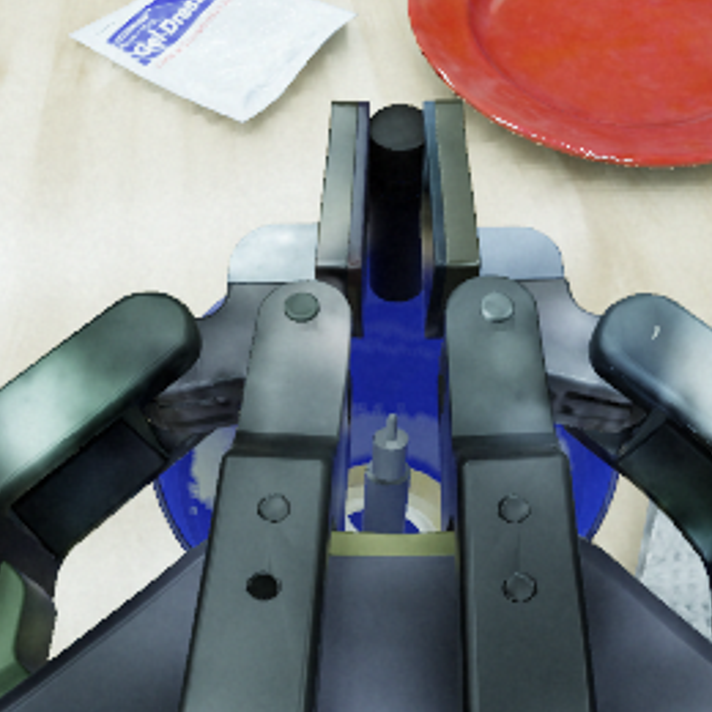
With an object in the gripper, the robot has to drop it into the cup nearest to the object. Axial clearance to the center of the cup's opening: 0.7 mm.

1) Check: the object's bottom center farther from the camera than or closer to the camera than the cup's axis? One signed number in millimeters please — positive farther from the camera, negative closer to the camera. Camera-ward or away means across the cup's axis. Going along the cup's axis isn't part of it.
33.6
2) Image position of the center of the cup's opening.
[386, 423]
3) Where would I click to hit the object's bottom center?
[397, 278]
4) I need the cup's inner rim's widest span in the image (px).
462
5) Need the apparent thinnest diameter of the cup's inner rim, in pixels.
385
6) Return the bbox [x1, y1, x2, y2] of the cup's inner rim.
[154, 249, 615, 635]
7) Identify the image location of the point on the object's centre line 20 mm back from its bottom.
[398, 224]
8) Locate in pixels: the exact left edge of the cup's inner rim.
[159, 397]
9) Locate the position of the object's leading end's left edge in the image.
[368, 277]
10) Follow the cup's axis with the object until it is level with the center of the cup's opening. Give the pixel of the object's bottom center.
[397, 280]
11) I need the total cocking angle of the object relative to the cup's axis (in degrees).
2
